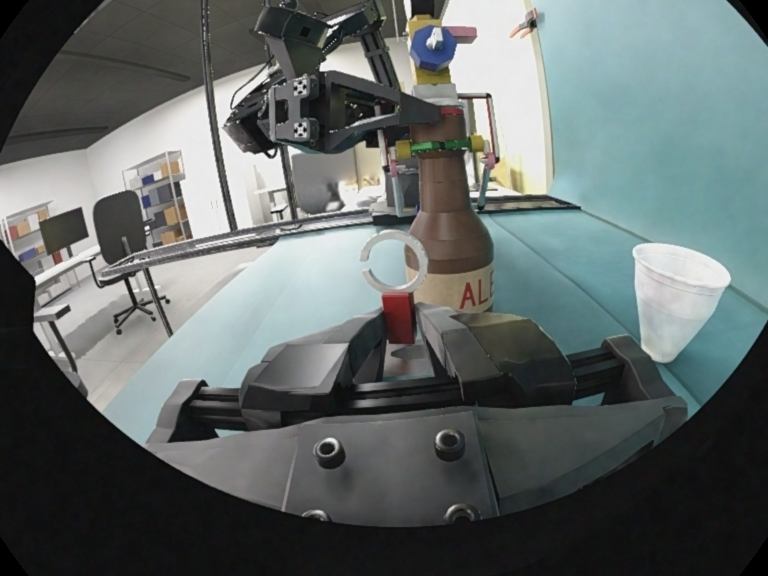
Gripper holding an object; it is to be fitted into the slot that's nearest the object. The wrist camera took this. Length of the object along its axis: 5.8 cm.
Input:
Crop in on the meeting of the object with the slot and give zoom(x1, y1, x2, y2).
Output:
zoom(290, 200, 500, 410)
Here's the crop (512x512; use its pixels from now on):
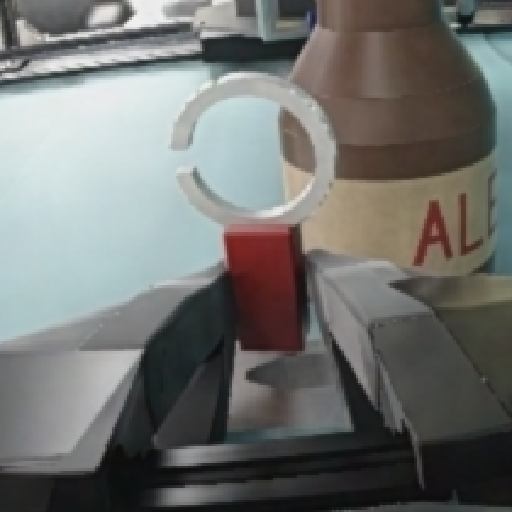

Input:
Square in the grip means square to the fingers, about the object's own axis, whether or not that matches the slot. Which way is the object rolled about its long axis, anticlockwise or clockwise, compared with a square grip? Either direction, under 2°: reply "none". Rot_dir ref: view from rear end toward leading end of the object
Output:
Clockwise

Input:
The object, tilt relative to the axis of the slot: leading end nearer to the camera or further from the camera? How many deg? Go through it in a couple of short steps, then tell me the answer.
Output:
If it were straight, the object would be seen about 57° from end-on
It's seen about 55° from end-on
Its rear end leans 57 - 55 = 2° nearer to the camera, so its leading end points further from the camera
So: 2° further

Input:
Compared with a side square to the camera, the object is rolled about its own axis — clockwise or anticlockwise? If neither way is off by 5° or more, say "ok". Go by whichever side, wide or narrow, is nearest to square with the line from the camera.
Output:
Clockwise

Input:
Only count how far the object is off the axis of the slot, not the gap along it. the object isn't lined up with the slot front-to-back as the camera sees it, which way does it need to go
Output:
forward, toward the camera

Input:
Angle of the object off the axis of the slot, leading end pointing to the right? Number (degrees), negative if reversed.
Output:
0
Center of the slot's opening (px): (315, 369)
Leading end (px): (275, 339)
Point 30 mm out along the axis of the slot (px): (304, 238)
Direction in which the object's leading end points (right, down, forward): [0.13, 0.90, 0.42]
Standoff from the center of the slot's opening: 2.8 mm
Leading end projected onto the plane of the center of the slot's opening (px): (277, 350)
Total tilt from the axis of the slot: 2°
